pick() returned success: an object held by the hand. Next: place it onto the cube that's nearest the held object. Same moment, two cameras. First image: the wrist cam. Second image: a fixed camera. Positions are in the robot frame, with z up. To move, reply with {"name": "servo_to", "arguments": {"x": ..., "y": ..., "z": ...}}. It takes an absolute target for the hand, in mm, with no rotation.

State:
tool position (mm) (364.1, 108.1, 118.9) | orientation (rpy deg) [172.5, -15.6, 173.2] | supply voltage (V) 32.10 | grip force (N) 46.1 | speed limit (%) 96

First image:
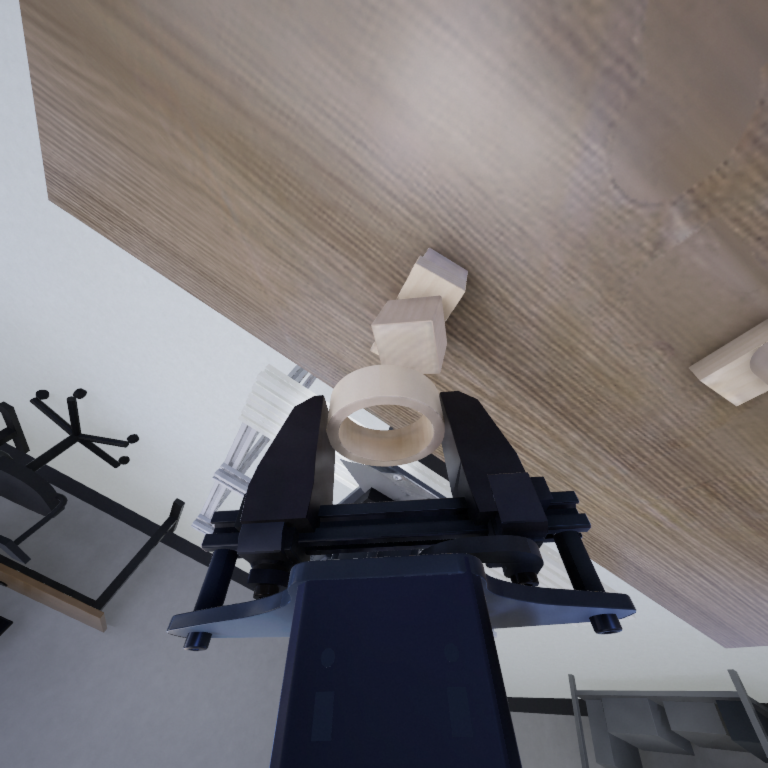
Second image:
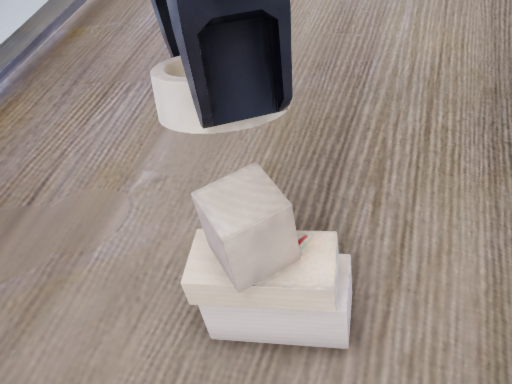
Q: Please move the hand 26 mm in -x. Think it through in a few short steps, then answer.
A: Now at (364.1, 108.1, 118.9)
Move by (-26.0, 0.0, 0.0)
x: 364.1 - 26.0 = 338.1
y: 108.1 + 0.0 = 108.1
z: 118.9 + 0.0 = 118.9
So: {"name": "servo_to", "arguments": {"x": 338.1, "y": 108.1, "z": 118.9}}
